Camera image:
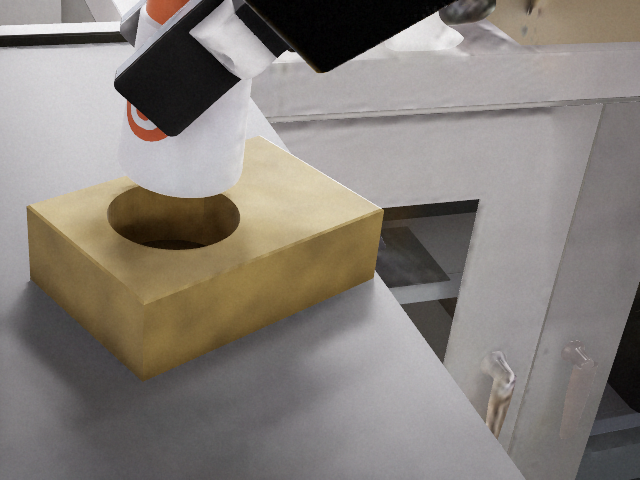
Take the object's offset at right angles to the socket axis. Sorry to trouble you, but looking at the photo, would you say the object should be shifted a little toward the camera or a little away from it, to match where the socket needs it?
toward

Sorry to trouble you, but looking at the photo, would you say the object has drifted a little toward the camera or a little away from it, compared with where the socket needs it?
away

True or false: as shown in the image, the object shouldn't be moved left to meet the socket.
False

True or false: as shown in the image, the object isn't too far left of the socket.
True

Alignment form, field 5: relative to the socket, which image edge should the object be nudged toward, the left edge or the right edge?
Left edge

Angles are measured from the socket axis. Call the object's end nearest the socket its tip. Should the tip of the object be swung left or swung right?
It should be swung right.
